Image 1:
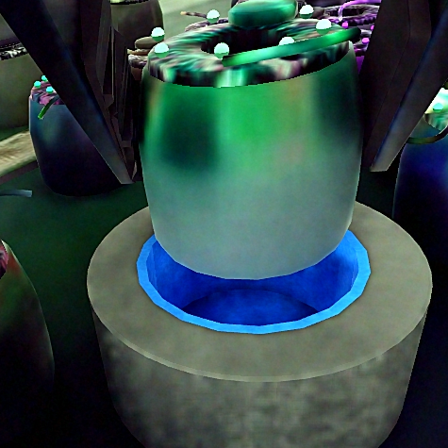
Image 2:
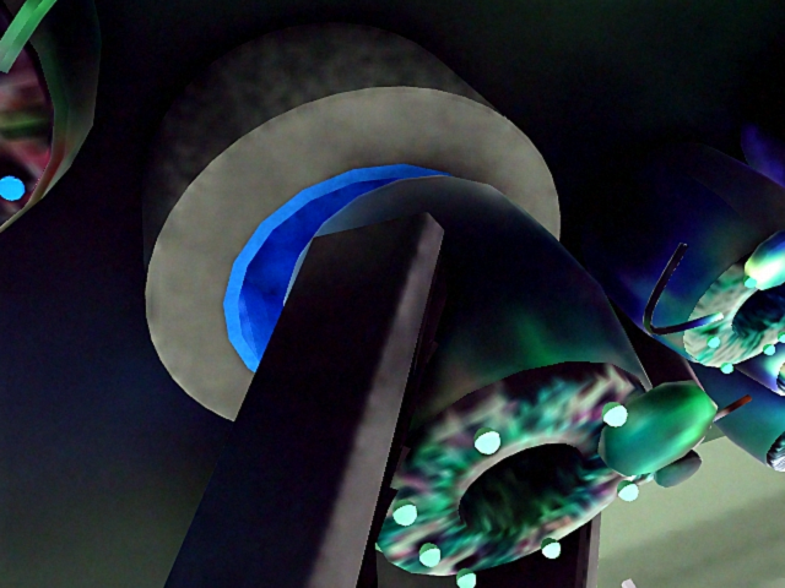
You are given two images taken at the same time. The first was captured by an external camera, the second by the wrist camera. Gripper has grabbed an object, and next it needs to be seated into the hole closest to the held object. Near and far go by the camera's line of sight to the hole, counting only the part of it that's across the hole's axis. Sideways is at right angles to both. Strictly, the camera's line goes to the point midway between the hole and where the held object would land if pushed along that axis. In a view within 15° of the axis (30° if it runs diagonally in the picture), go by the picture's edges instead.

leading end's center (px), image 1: (247, 225)
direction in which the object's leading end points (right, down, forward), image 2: [-0.30, -0.60, 0.74]
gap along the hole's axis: 5 mm
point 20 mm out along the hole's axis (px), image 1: (248, 188)
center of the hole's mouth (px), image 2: (373, 296)

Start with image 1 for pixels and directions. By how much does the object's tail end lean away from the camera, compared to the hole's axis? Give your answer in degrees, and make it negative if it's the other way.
-0.3
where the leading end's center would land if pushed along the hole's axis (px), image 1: (247, 240)
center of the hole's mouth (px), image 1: (248, 257)
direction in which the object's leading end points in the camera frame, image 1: [0.14, 0.80, 0.58]

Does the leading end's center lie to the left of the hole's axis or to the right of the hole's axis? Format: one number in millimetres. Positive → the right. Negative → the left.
0
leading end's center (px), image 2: (410, 286)

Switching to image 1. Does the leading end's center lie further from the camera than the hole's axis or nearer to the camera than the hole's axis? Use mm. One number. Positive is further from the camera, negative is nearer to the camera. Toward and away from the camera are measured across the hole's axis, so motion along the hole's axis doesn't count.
8
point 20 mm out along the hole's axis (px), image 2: (406, 365)
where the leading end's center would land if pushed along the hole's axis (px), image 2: (402, 272)
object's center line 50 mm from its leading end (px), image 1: (243, 25)

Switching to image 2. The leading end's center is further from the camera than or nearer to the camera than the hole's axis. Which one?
nearer

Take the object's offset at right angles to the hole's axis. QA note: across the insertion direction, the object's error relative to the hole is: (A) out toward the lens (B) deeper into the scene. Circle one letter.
A

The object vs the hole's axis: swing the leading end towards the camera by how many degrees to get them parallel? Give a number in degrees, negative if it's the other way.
1.1
